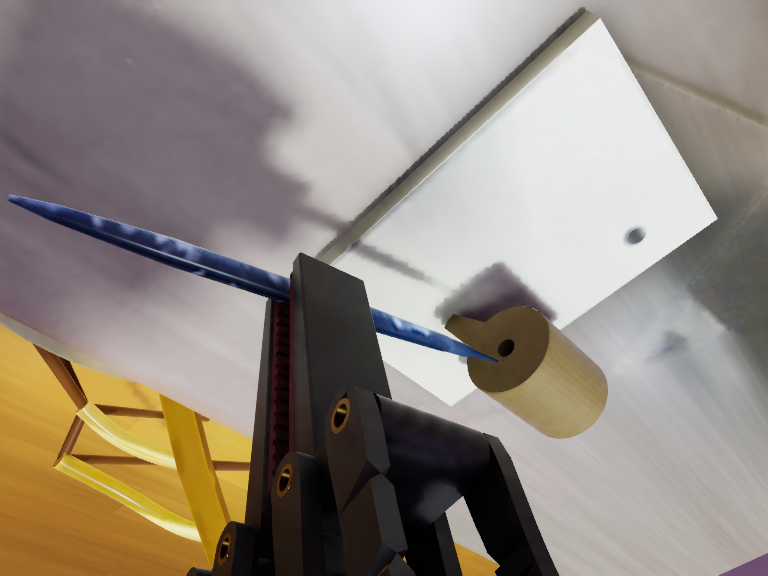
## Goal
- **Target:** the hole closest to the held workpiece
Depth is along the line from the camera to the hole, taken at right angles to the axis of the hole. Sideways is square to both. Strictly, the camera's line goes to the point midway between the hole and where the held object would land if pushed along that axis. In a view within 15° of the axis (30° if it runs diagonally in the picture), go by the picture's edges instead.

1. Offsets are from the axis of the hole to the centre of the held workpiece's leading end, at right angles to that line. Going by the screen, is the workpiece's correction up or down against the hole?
The correction is up on the screen.
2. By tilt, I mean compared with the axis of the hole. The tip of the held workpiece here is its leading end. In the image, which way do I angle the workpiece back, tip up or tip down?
Tip down
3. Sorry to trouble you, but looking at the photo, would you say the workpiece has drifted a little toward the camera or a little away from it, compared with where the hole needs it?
toward
